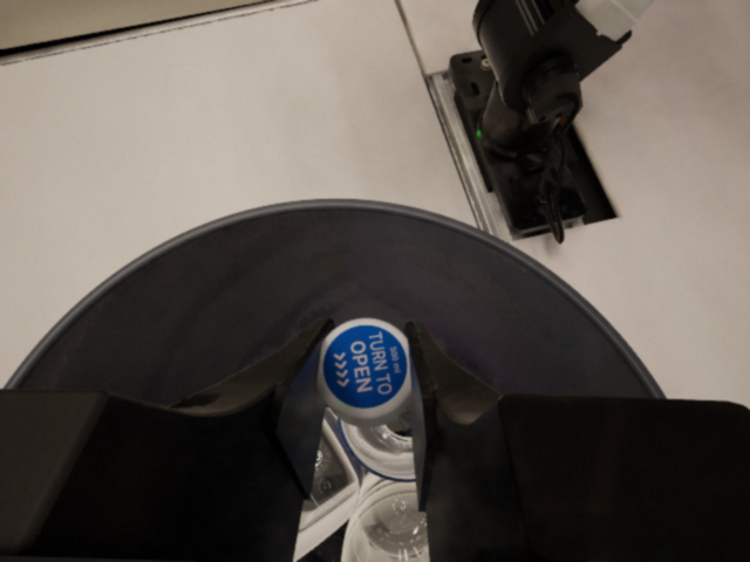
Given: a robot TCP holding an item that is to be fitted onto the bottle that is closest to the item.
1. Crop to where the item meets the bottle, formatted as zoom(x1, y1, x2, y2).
zoom(240, 260, 470, 490)
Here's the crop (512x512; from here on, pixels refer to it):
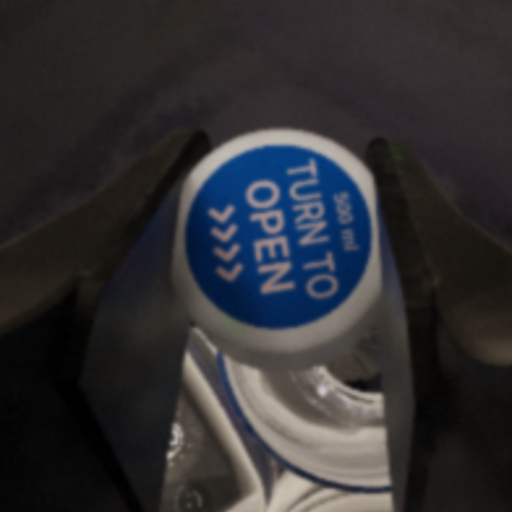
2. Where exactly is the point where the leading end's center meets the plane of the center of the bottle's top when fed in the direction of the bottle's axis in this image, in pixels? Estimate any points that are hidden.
[286, 267]
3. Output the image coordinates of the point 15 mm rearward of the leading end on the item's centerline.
[279, 235]
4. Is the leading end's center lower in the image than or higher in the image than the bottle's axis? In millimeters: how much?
Higher, 9 mm
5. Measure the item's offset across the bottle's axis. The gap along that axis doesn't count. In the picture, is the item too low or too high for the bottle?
It's too high in the picture.
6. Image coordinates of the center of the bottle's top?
[381, 327]
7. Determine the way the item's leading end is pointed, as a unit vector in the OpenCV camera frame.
[0.04, 0.43, 0.90]
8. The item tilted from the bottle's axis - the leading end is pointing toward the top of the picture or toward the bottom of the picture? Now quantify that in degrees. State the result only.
Down, 8°
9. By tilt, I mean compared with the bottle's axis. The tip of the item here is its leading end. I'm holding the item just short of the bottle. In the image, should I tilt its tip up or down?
Up
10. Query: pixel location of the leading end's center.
[284, 261]
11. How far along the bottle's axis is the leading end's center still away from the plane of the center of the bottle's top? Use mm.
Hard to tell when looking along the axis: probably 0 to 14 mm. A look from the side would settle it.
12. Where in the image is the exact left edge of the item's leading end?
[178, 262]
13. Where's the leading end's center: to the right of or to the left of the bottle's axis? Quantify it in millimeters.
Left, 15 mm
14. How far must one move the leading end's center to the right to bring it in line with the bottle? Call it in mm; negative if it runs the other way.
15
